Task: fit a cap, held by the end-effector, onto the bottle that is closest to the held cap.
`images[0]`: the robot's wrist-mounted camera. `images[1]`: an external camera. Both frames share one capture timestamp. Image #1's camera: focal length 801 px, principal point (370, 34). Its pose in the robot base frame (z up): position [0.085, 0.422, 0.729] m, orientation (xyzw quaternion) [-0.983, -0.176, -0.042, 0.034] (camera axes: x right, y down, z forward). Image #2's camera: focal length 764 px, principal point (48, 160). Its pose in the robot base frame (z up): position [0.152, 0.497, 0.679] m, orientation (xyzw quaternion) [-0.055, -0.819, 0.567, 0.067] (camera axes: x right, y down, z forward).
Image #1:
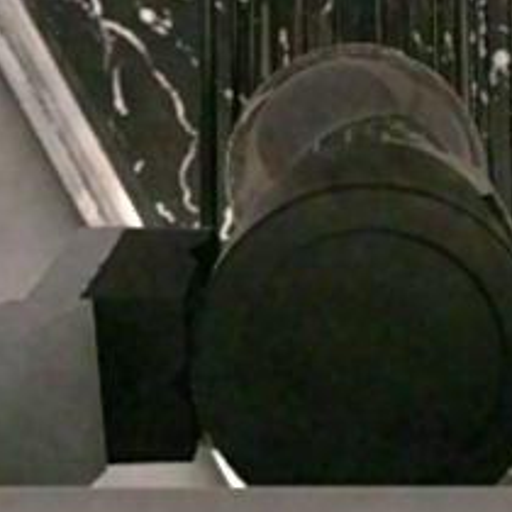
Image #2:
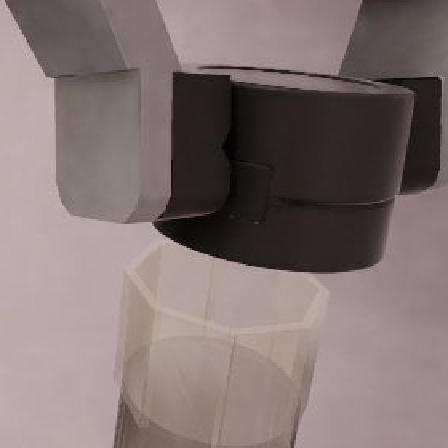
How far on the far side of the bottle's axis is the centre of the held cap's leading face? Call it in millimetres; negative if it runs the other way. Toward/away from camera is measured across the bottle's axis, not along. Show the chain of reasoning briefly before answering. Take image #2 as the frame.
Image #2: leading end at (262, 233), bottle at (225, 279)
Image #1: leading end at (371, 275), bottle at (414, 262)
Let g be the gap along the axis, d the offset away from image #2's camera, and s the offset to the right in image #2
s ≈ 4.3 mm
In image #2 it looks 7.5 mm out along the axis: 0.88 g + 0.47 d - 0.01 s = 7.5
In image #1 it looks -5.2 mm across the axis (right is positive): -0.99 d - 0.17 s = -5.2
Solving: g = 6.2 mm, d = 4.5 mm
Answer: 4.5
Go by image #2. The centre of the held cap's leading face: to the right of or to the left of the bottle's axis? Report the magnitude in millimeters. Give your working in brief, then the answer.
Leading end at (262, 233), bottle at (225, 279)
Gap along the axis ≈ 6.2 mm
Pushed straight on, it lands at (256, 270)
Its miss has a component of 30.0 px right
Scale that way ≈ 7.04 px/mm
Offset = 30.0 / 7.04 = 4.3 mm
Answer: Right, 4.3 mm
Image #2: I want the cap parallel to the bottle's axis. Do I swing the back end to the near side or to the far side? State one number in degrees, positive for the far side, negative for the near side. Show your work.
If it were straight, the cap would be seen about 66° from end-on
It's seen about 74° from end-on
Its back end leans 74 - 66 = 8° to the far side, so its leading end points to the near side
Answer: -8
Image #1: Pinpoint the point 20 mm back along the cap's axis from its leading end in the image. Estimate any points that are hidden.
(369, 349)
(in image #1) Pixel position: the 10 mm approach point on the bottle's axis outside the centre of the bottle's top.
(427, 282)
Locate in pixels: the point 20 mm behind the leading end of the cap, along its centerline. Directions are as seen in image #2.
(282, 98)
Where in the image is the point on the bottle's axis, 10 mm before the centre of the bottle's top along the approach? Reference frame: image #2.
(234, 216)
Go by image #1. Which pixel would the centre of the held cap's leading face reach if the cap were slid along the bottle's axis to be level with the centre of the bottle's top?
(366, 263)
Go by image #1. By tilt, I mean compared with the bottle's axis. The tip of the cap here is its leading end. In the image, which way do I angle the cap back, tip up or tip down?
Tip down
